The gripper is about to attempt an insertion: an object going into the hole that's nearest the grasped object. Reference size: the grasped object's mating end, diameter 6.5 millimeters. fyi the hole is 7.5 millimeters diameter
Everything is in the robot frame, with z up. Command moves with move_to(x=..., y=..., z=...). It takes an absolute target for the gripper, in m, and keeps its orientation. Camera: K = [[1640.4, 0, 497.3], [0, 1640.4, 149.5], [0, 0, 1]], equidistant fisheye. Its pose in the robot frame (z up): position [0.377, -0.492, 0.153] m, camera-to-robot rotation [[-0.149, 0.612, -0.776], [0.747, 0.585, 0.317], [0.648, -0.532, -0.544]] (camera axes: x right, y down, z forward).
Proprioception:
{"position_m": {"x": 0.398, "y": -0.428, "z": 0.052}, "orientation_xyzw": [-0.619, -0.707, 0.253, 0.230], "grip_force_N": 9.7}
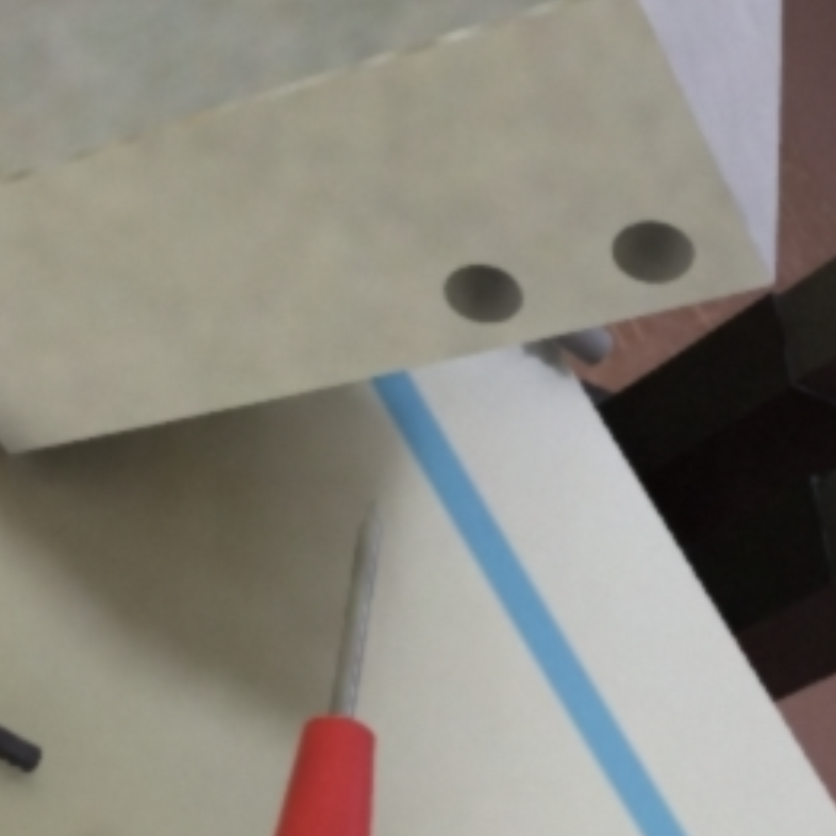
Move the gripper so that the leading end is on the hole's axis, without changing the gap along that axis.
move_to(x=0.398, y=-0.425, z=0.056)
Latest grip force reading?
9.7 N
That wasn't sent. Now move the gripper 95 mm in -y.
move_to(x=0.398, y=-0.523, z=0.052)
